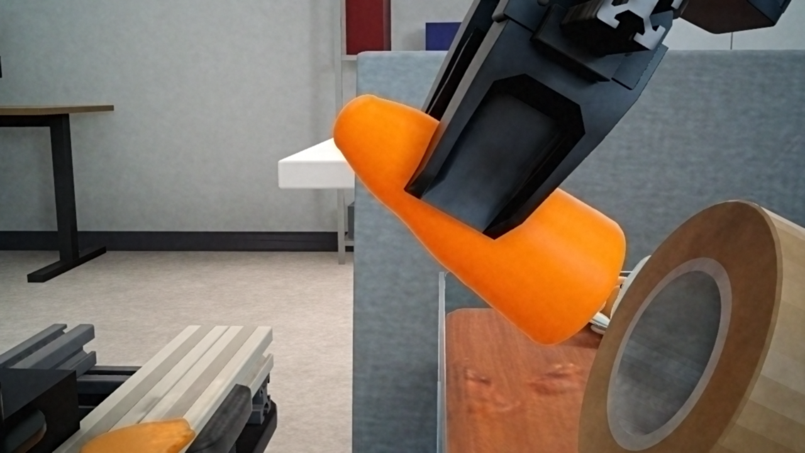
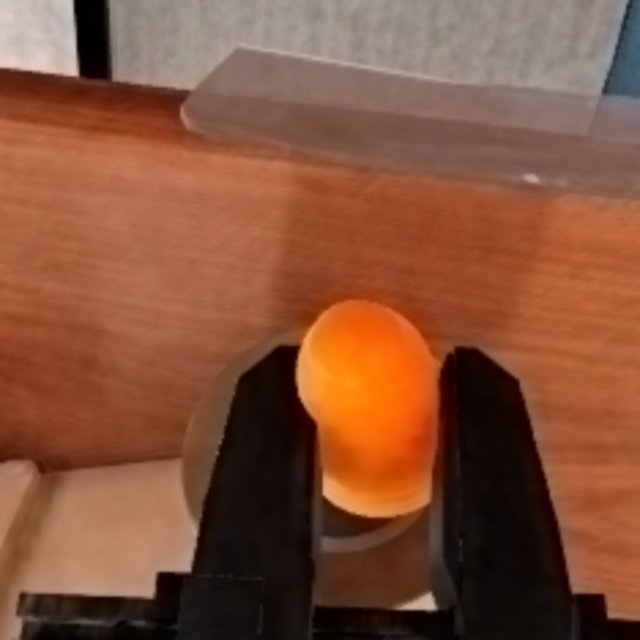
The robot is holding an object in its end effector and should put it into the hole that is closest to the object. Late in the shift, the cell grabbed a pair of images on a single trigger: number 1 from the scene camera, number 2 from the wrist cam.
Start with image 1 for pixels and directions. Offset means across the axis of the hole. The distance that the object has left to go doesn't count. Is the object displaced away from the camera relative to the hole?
Yes
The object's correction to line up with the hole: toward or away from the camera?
Toward
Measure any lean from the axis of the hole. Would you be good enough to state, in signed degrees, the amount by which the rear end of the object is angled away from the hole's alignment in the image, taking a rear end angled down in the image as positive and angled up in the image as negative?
-7°
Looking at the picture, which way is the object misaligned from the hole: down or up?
Up
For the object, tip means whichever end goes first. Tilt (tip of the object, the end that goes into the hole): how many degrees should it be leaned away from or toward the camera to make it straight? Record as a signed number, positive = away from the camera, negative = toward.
-10°
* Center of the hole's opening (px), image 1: [663, 350]
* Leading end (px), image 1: [577, 283]
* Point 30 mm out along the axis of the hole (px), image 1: [534, 289]
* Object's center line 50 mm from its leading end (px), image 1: [384, 158]
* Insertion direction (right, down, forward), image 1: [0.90, 0.43, 0.09]
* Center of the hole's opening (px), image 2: [338, 458]
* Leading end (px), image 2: [383, 441]
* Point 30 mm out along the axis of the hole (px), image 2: [343, 399]
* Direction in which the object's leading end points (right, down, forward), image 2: [0.16, 0.32, 0.93]
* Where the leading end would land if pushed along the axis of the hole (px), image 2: [375, 477]
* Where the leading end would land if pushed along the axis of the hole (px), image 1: [659, 322]
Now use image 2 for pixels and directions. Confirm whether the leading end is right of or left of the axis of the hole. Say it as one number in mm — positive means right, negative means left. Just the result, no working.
8.6
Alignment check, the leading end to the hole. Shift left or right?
Left
